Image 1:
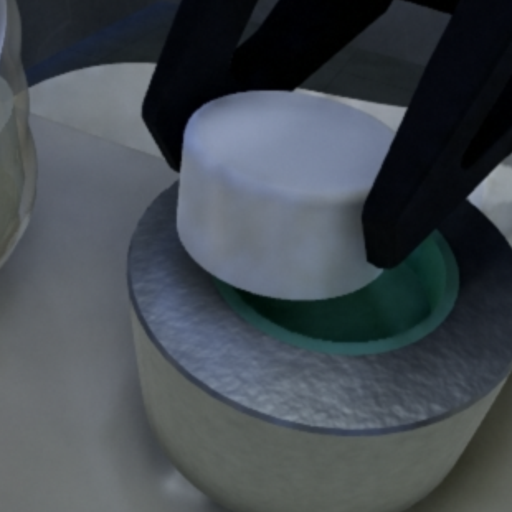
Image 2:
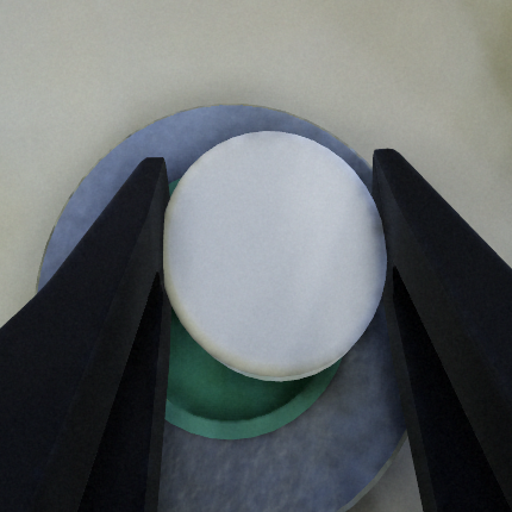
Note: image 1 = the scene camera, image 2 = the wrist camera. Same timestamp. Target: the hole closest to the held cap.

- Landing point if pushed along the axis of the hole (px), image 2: [273, 265]

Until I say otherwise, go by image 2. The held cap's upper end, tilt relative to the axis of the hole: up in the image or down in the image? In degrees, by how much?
Down, 5°

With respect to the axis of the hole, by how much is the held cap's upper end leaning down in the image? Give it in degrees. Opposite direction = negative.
5
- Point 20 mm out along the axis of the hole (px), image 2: [215, 256]
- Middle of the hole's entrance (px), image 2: [227, 289]
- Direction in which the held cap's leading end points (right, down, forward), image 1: [-0.18, 0.87, 0.46]
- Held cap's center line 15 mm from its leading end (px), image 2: [271, 242]
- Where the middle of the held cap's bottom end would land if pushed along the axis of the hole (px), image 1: [282, 245]
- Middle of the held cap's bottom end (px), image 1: [285, 227]

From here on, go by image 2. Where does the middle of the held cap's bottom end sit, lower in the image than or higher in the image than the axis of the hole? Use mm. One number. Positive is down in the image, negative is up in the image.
-3
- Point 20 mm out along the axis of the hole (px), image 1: [359, 137]
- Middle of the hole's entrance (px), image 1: [335, 254]
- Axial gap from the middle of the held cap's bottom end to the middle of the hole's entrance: 3 mm
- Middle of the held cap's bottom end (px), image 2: [272, 259]

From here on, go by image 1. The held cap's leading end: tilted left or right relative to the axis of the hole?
Left

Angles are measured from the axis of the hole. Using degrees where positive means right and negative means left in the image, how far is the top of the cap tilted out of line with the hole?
2°
